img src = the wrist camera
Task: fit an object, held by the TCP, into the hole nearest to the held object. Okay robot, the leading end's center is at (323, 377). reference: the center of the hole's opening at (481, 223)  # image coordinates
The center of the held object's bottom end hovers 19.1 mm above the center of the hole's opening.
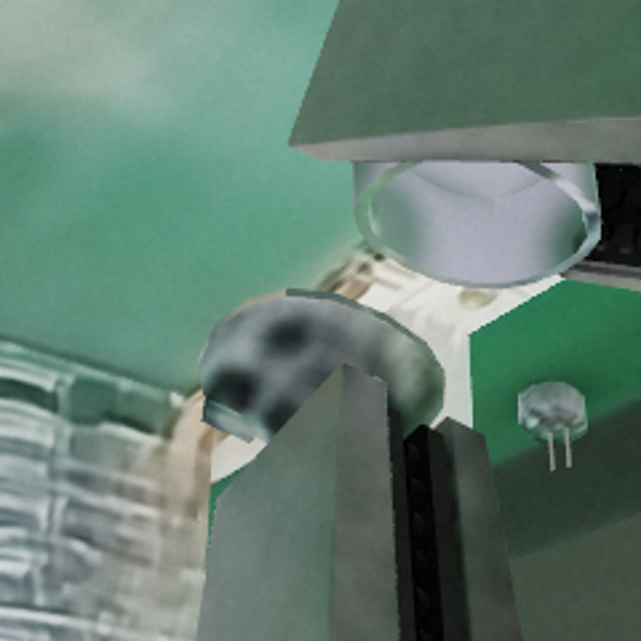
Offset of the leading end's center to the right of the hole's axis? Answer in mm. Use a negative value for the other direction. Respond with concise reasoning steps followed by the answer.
Leading end at (323, 377), hole at (481, 223)
Gap along the axis ≈ 19.1 mm
Pushed straight in, it lands at (325, 216)
Its miss has a component of 155.3 px to the left
Scale that way ≈ 9.58 px/mm
Offset = 155.3 / 9.58 = 16.2 mm
So: -16.2
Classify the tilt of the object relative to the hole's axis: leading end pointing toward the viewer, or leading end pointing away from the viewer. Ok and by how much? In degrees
18° away
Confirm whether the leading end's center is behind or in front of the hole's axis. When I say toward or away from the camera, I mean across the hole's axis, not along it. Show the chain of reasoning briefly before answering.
Leading end at (323, 377), hole at (481, 223)
Gap along the axis ≈ 19.1 mm
Pushed straight in, it lands at (325, 216)
Its miss has a component of 9.7 px toward the viewer
Scale that way ≈ 5.6 px/mm
Offset = 9.7 / 5.6 = 1.7 mm
So: in front
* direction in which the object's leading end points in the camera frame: [0.02, -0.78, 0.63]
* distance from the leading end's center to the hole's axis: 16.3 mm
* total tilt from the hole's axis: 18°
